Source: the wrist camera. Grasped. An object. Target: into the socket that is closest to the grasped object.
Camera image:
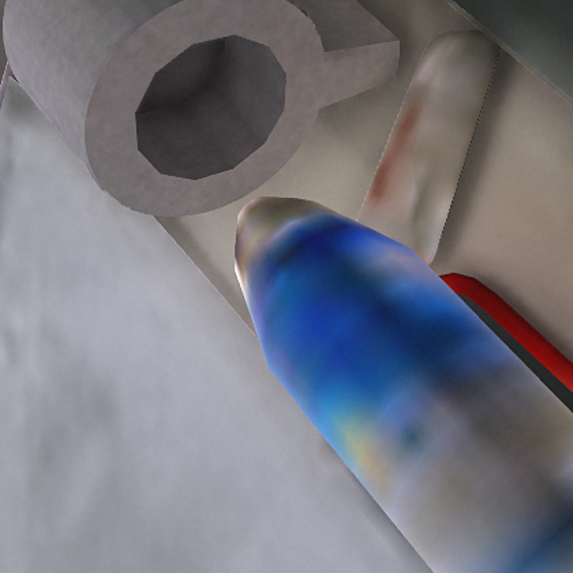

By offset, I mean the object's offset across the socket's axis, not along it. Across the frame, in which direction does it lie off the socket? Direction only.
left
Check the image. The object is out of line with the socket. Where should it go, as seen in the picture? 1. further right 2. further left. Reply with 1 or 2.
1
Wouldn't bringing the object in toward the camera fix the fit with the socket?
No
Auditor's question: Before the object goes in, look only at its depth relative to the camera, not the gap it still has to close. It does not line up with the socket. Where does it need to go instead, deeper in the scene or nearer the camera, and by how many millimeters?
Deeper in the scene, 4.2 mm
